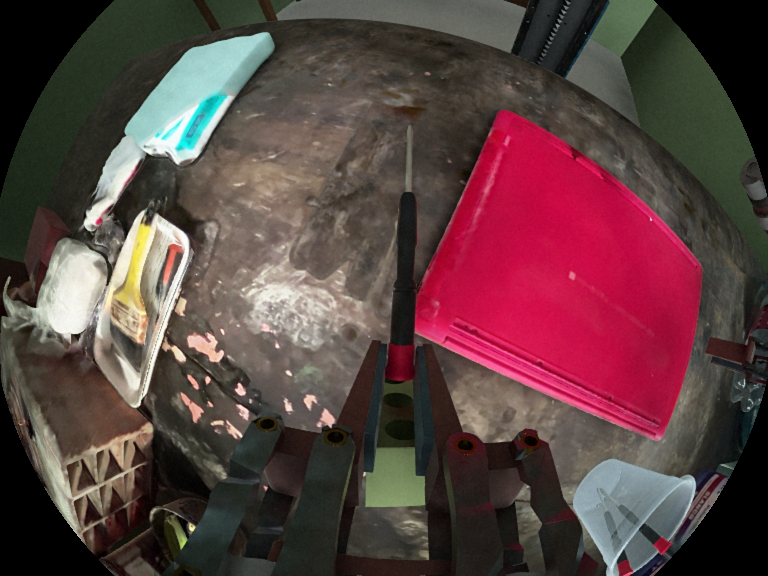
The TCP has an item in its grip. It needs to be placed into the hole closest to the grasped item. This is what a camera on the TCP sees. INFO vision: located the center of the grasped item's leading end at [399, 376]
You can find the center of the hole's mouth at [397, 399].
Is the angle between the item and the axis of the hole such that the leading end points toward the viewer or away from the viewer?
Toward
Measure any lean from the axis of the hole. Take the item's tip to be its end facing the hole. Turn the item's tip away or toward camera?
away
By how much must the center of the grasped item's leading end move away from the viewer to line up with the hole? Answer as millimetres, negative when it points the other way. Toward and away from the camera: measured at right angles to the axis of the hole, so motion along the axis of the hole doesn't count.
7.7
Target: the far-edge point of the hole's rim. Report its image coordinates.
[398, 392]
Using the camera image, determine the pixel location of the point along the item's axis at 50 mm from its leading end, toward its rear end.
[405, 267]
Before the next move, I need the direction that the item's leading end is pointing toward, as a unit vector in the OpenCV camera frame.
[-0.05, 1.00, 0.00]
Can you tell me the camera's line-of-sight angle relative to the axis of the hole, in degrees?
60°
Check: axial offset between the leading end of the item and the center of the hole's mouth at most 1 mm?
No
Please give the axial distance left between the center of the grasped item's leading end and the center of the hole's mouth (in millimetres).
17.2 mm
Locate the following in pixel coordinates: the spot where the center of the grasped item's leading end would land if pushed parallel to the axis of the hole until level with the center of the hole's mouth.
[397, 407]
